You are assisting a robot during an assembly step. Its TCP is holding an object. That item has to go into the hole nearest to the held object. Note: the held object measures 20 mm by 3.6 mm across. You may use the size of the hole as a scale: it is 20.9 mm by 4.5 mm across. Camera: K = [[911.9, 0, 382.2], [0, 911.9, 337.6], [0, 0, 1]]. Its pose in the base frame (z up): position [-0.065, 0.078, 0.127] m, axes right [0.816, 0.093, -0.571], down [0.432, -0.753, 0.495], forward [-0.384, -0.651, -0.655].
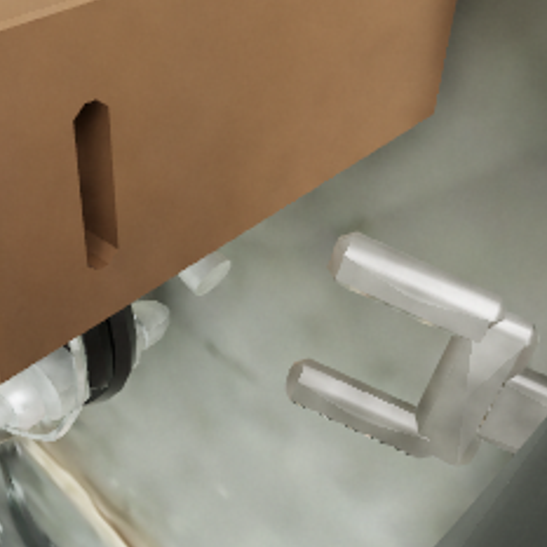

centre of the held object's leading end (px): (309, 316)
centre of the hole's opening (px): (97, 190)
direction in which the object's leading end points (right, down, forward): [-0.91, -0.41, 0.02]
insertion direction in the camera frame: [-0.81, -0.48, 0.35]
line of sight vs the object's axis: 84°
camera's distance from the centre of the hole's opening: 10.3 cm
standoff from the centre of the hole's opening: 30 mm
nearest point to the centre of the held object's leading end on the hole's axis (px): (320, 323)
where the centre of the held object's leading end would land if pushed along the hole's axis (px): (82, 180)
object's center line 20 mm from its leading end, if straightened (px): (494, 427)
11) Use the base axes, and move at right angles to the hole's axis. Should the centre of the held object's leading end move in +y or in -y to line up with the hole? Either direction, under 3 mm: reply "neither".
neither
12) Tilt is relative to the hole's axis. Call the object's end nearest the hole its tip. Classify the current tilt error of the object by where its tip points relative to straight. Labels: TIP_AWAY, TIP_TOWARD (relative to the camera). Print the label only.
TIP_TOWARD
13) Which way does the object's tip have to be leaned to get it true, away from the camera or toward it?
Away
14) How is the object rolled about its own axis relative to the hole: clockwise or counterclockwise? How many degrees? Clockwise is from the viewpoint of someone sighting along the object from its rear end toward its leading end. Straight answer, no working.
clockwise, 8°
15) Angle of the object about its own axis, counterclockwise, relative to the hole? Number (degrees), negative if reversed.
-8
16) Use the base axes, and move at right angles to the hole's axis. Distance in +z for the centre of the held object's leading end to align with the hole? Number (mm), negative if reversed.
-2
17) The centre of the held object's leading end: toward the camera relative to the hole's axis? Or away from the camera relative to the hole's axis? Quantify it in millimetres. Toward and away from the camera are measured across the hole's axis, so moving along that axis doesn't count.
toward, 3 mm
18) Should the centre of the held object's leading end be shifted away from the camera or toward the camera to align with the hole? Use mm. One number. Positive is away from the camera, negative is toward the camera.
3
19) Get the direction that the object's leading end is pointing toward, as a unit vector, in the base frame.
[-0.93, 0.21, 0.30]
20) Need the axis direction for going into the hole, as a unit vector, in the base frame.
[-1.00, 0.06, 0.00]
